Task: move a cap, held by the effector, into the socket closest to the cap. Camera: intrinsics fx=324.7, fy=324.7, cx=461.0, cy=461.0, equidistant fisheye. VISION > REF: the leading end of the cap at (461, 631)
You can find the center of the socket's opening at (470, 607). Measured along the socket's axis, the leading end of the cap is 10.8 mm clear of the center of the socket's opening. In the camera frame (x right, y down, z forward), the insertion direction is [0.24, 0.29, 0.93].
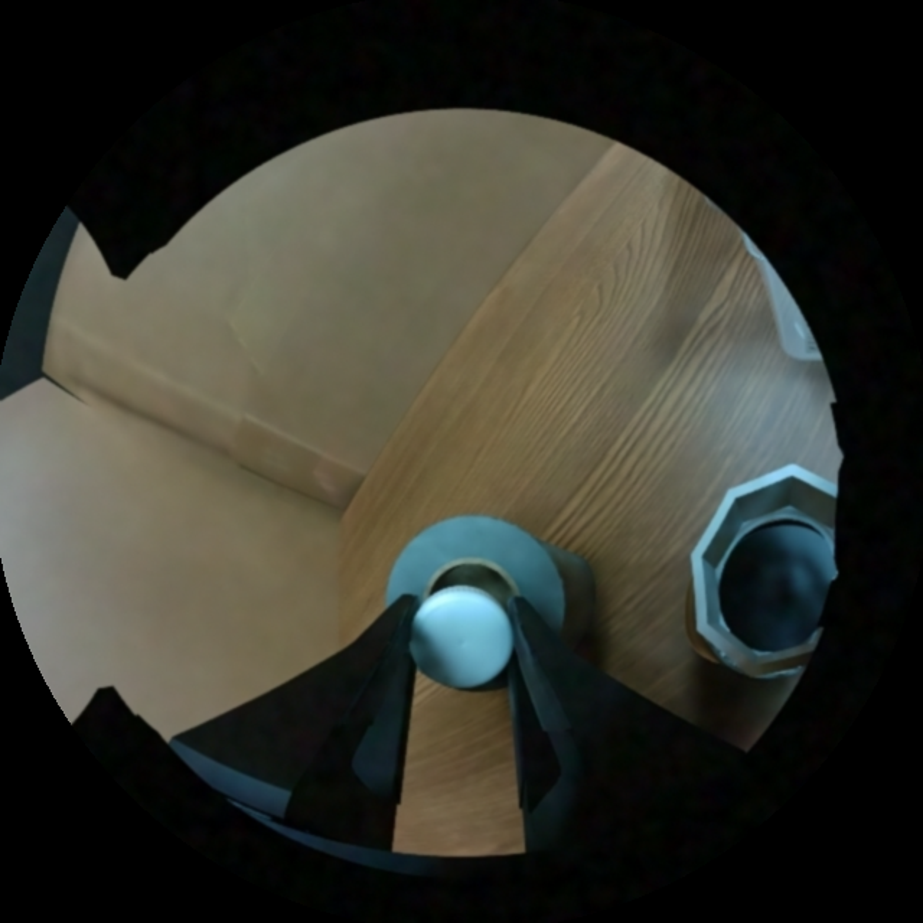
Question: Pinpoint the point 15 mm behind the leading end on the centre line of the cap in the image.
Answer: (461, 642)
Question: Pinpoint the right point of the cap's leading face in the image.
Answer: (509, 630)
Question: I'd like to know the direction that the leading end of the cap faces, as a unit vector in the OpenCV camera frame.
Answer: [0.00, 0.31, 0.95]
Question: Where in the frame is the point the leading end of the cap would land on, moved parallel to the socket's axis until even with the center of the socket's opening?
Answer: (469, 625)
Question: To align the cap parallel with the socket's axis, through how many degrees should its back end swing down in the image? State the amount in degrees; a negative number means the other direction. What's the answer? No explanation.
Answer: +0.8
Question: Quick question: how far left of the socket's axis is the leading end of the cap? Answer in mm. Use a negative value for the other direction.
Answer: +0.5
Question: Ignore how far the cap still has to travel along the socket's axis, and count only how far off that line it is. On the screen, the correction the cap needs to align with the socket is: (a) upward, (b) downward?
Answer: (a) upward
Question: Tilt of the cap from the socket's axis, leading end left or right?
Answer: left
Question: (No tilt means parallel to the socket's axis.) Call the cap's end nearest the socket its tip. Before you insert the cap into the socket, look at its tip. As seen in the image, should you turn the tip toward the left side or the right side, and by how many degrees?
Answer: The right side, 13.7 degrees
